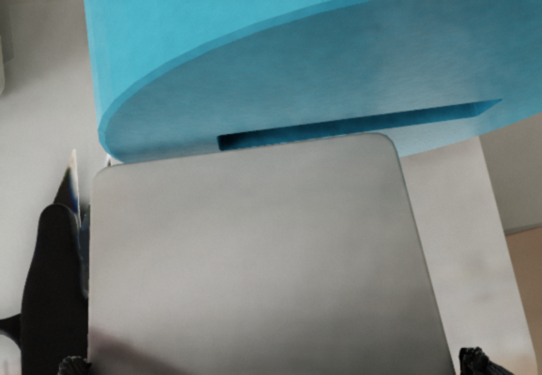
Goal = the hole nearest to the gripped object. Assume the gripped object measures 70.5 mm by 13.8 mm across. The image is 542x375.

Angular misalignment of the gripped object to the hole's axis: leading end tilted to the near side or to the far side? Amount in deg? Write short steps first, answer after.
If it were straight, the gripped object would be seen about 77° from end-on
It's seen about 64° from end-on
Its back end leans 77 - 64 = 13° to the near side, so its leading end points to the far side
=> far side, 13°
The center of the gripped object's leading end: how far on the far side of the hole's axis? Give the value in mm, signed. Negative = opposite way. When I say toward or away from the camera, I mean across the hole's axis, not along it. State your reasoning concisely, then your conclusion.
Leading end at (247, 159), hole at (359, 125)
Gap along the axis ≈ 4.4 mm
Pushed straight in, it lands at (244, 141)
Its miss has a component of 3.5 px to the near side
Scale that way ≈ 1.04 px/mm
Offset = 3.5 / 1.04 = 3.4 mm
=> -3.4
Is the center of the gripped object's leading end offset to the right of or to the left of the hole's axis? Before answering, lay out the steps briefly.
Leading end at (247, 159), hole at (359, 125)
Gap along the axis ≈ 4.4 mm
Pushed straight in, it lands at (244, 141)
Its miss has a component of 115.9 px left
Scale that way ≈ 4.0 px/mm
Offset = 115.9 / 4.0 = 29.0 mm
=> left
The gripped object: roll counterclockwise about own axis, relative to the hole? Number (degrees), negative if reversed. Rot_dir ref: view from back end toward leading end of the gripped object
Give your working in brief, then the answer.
Across its leading end, its midline runs from (106, 176) to (381, 141)
Matched to the hole, that would run from (104, 174) to (379, 144)
So it's rolled about 3° counterclockwise
=> 3
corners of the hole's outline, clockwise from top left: (215, 135), (504, 98), (476, 116), (219, 151)
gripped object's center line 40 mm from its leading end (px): (268, 325)
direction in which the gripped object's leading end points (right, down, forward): [-0.15, -0.91, 0.38]
